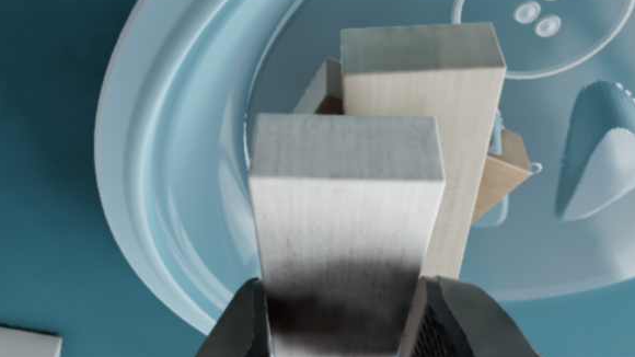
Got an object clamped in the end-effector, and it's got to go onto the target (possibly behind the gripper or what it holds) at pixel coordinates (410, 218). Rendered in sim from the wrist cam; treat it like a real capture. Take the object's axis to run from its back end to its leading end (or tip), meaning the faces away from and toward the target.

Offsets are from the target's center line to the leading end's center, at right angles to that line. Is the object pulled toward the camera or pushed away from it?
pulled

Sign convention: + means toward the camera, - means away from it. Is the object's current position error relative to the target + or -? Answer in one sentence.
The error is +.

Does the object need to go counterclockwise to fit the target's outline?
Yes

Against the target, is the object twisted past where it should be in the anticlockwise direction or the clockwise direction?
clockwise

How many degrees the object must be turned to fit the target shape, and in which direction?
4° counterclockwise

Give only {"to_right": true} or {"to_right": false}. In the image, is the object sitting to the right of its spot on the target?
{"to_right": false}

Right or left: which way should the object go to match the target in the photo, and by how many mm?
Right, 17.4 mm

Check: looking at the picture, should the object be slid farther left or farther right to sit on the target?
Farther right
